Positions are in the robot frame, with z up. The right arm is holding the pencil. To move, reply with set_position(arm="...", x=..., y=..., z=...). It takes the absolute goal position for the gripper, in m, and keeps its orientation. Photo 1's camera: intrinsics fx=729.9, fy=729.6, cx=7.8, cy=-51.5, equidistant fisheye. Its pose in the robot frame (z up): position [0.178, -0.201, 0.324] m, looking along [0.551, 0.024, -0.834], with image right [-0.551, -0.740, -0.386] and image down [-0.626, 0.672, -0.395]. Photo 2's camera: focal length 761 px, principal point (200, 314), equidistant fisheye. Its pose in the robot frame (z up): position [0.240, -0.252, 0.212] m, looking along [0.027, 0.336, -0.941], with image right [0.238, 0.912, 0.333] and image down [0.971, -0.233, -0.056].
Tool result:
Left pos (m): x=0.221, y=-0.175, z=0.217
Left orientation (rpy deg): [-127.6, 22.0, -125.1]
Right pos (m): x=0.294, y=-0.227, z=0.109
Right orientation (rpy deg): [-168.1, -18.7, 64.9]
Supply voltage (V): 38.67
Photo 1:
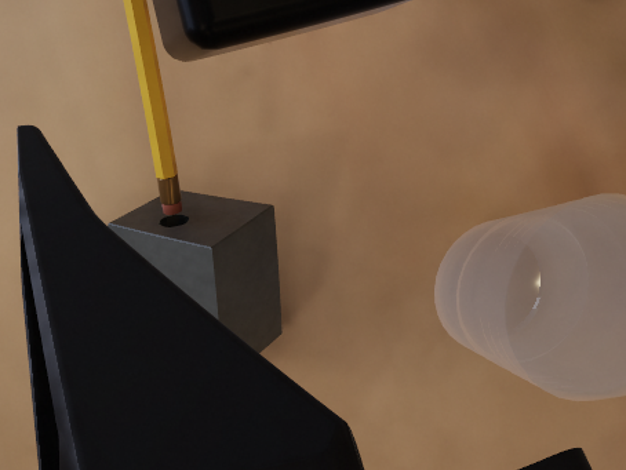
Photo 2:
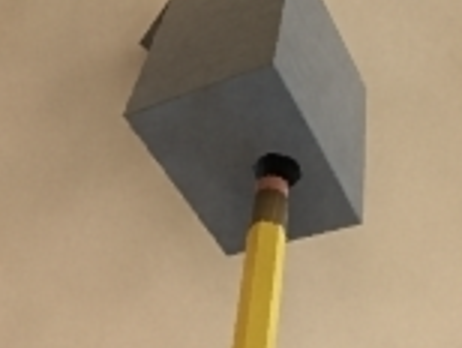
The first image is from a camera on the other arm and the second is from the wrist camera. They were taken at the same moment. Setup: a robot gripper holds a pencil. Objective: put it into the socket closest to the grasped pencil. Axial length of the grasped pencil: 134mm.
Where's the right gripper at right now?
x=0.294, y=-0.227, z=0.109
